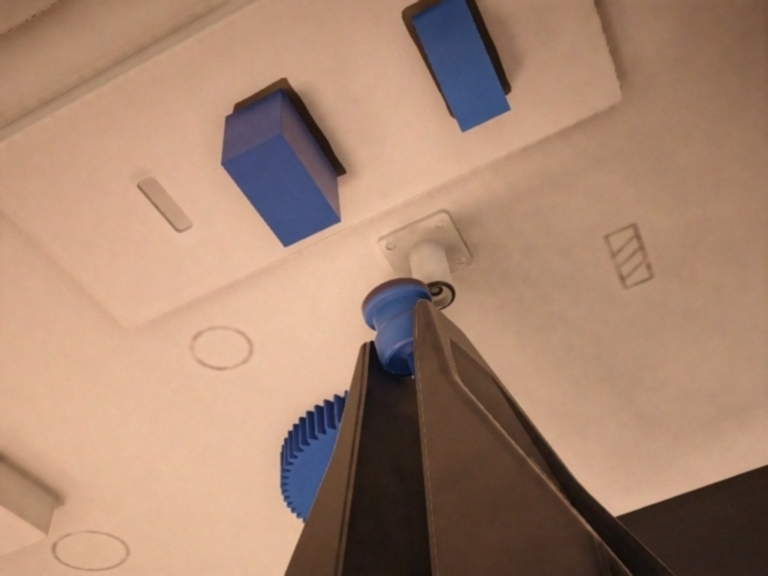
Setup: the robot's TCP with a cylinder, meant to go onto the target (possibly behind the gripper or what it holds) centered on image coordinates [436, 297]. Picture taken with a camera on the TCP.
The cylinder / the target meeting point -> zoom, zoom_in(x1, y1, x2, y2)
zoom_in(290, 200, 480, 390)
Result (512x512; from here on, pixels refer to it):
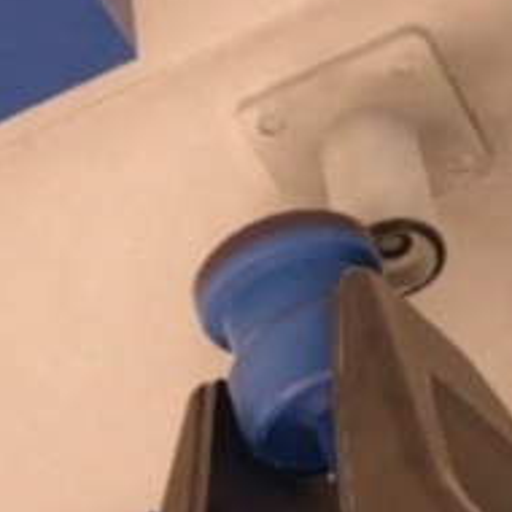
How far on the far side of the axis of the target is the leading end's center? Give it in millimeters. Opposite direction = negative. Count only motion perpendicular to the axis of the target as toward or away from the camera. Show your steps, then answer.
Leading end at x=282, y=268, target at x=395, y=262
Gap along the axis ≈ 4.3 mm
Pushed straight on, it lands at x=276, y=231
Its miss has a component of 54.0 px nearer to the camera
Scale that way ≈ 9.35 px/mm
Offset = 54.0 / 9.35 = 5.8 mm
Answer: -5.8
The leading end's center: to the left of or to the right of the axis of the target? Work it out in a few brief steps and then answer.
Leading end at x=282, y=268, target at x=395, y=262
Gap along the axis ≈ 4.3 mm
Pushed straight on, it lands at x=276, y=231
Its miss has a component of 110.6 px to the left
Scale that way ≈ 12.63 px/mm
Offset = 110.6 / 12.63 = 8.8 mm
Answer: left
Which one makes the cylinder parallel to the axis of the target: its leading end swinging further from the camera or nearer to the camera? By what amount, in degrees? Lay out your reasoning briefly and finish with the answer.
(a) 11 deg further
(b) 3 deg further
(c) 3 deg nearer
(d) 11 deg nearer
Leading end at x=282, y=268
10 mm back along its center line: x=319, y=370
If it were straight, that would be at x=297, y=359
The difference has a component of 18.6 px further from the camera
At about 9.58 px/mm, that's 18.6 / 9.58 = 1.9 mm
Its tail end leans asin(1.9 / 10) = 11° that way, so its leading end points nearer to the camera
Answer: a
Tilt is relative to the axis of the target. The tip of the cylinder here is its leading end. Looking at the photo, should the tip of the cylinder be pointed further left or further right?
It should be pointed further right.
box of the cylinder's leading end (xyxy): [190, 204, 373, 328]
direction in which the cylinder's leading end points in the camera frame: [-0.27, -0.75, 0.60]
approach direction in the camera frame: [-0.10, -0.66, 0.75]
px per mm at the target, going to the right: 12.5
